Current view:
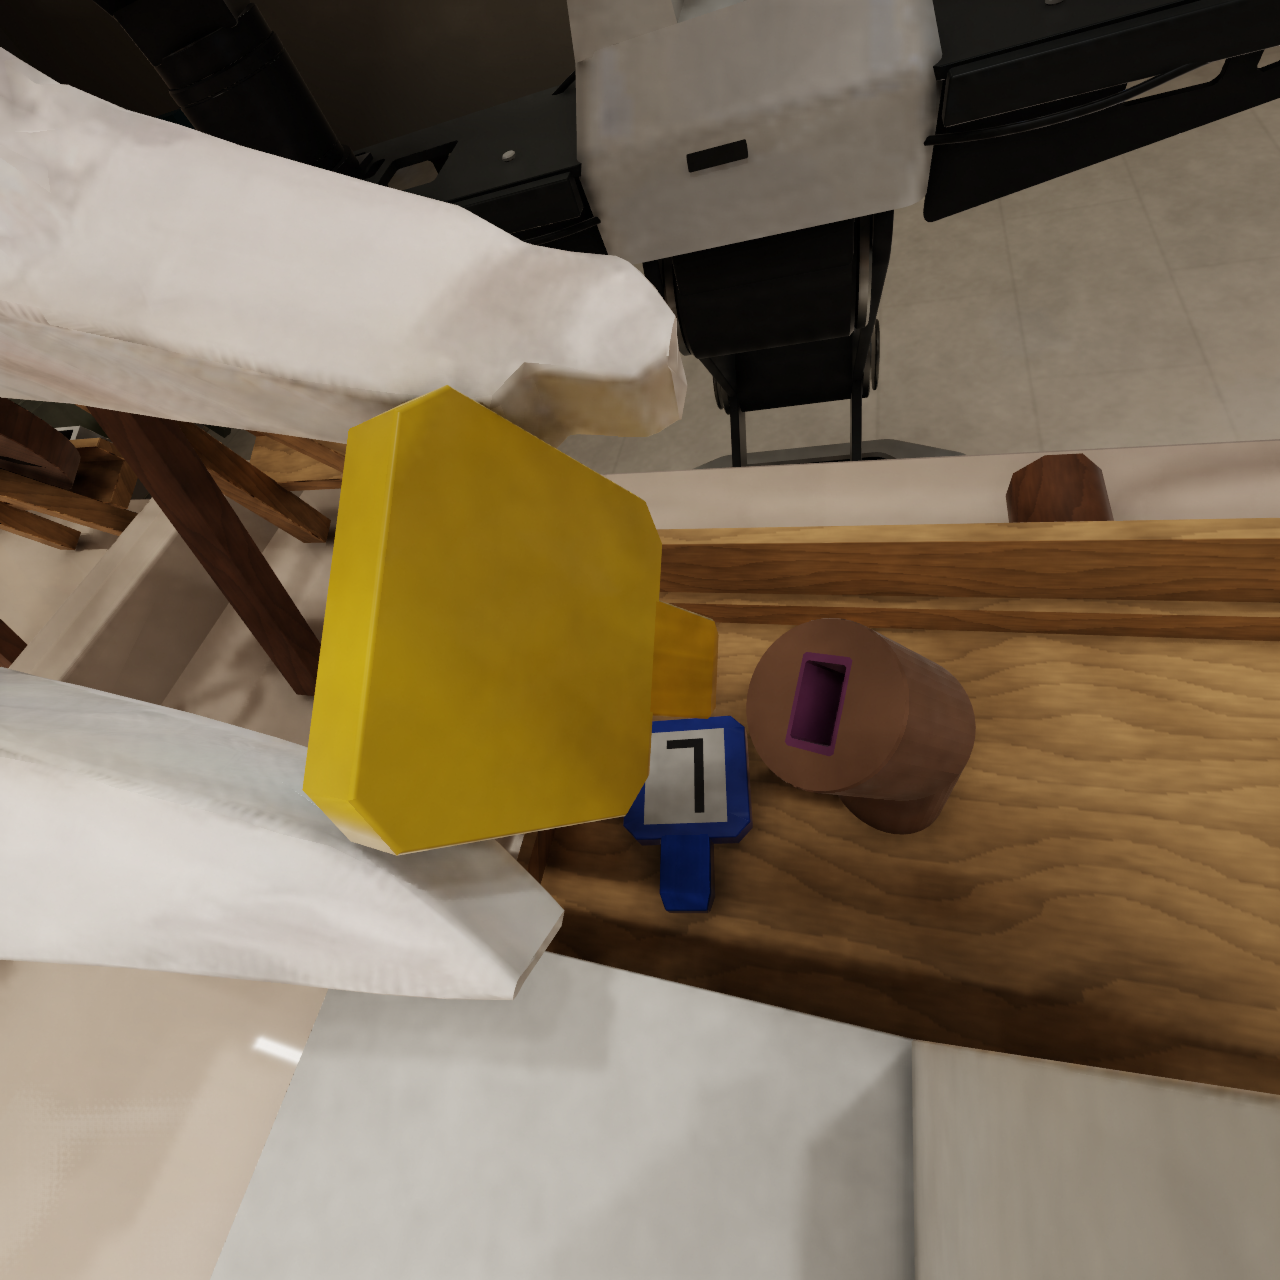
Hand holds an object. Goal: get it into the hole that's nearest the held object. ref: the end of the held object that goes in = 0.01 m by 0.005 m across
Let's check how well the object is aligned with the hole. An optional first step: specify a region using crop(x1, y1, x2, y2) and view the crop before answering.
crop(340, 330, 930, 920)
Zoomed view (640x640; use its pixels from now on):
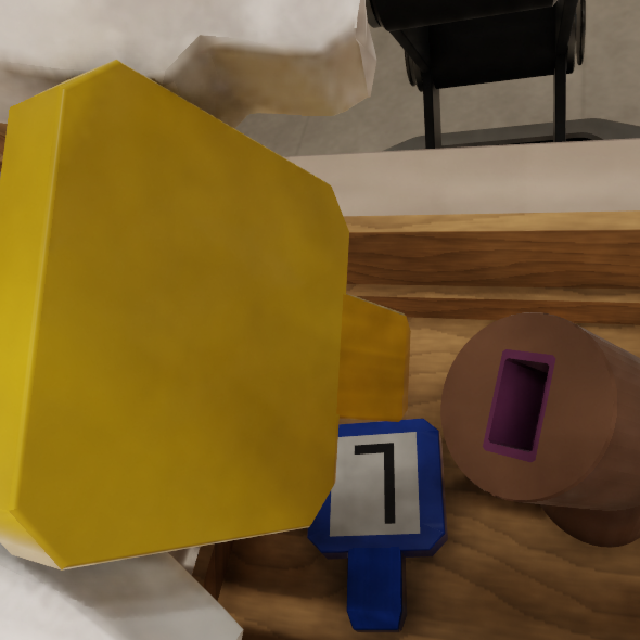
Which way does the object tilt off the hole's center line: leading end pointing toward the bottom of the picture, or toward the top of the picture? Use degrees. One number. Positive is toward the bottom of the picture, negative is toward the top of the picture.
-2
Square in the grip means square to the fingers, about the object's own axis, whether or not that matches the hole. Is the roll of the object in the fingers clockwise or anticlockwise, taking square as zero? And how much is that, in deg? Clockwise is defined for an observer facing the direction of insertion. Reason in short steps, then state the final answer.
Across its leading end, its midline runs from [393, 416] to [397, 324]
Square in the fingers, that would run from [386, 415] to [404, 324]
So it's rolled about 10° anticlockwise
So: 10° anticlockwise
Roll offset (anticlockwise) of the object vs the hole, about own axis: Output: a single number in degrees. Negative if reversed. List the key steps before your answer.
Across its leading end, its midline runs from [393, 416] to [397, 324]
Matched to the hole, that would run from [387, 415] to [404, 324]
So it's rolled about 9° anticlockwise
So: 9
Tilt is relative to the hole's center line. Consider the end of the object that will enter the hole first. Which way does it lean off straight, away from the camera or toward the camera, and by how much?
Away from the camera, 12°
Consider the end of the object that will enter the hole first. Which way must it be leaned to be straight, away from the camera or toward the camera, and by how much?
Toward the camera, 12°
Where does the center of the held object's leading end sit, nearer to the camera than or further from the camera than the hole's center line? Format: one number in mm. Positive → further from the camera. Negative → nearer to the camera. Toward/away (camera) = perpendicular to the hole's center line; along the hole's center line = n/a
-2.1
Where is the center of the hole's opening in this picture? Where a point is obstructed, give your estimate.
[518, 403]
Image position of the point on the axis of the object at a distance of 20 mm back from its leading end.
[263, 343]
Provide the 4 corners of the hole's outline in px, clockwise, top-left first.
[505, 357], [549, 363], [531, 453], [487, 442]
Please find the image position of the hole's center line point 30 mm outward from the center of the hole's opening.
[361, 356]
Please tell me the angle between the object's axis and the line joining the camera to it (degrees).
29
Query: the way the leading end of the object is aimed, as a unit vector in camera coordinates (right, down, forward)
[0.57, 0.14, 0.81]
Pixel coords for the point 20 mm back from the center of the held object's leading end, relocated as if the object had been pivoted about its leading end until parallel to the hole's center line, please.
[230, 321]
